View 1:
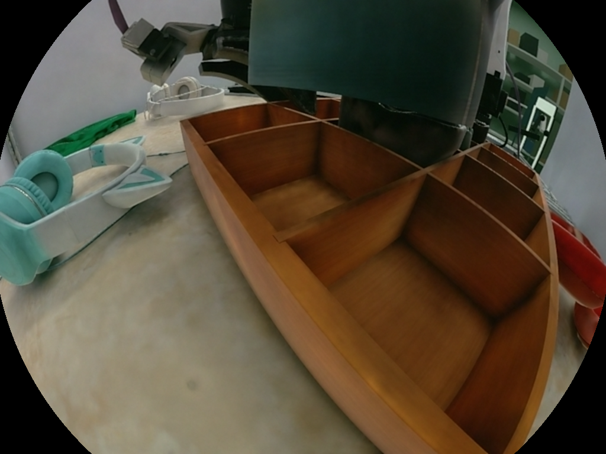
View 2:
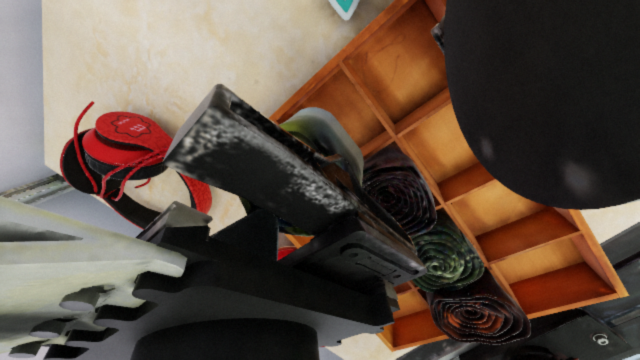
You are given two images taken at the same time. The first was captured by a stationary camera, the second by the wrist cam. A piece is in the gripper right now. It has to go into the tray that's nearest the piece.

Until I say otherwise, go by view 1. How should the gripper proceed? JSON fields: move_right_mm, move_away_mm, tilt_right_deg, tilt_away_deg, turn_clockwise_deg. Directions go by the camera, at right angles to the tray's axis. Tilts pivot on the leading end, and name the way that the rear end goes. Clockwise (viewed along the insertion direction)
{"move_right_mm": -21.3, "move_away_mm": 9.3, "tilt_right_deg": -2, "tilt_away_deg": -4, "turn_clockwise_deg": 0}
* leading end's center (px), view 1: (366, 95)
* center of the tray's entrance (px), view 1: (309, 150)
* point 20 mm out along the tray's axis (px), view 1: (312, 110)
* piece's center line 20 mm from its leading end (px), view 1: (374, 47)
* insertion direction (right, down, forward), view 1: [-0.05, 0.72, 0.69]
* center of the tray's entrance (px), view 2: (331, 128)
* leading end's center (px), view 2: (312, 158)
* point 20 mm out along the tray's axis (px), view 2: (327, 133)
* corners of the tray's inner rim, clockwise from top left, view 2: (276, 120), (338, 63), (392, 137), (326, 181)
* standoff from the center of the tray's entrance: 31.6 mm
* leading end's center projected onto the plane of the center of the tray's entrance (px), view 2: (320, 148)
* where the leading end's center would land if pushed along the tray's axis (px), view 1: (354, 164)
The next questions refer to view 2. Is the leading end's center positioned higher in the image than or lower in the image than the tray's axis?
lower
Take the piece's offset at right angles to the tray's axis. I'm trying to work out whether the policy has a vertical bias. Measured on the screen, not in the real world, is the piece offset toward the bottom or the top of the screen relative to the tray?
Bottom
